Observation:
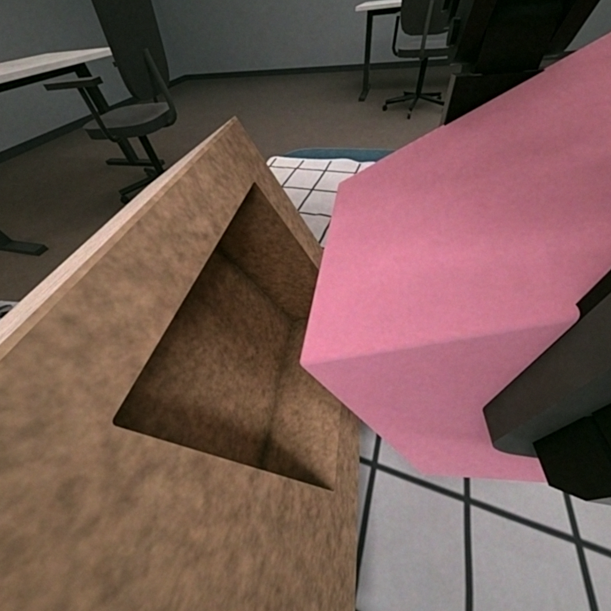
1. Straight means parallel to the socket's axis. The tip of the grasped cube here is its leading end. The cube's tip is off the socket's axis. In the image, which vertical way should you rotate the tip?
Up
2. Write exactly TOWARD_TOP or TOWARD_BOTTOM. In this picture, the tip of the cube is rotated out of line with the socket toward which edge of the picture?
TOWARD_BOTTOM
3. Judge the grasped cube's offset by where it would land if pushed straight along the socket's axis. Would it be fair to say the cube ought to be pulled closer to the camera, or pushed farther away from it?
pulled
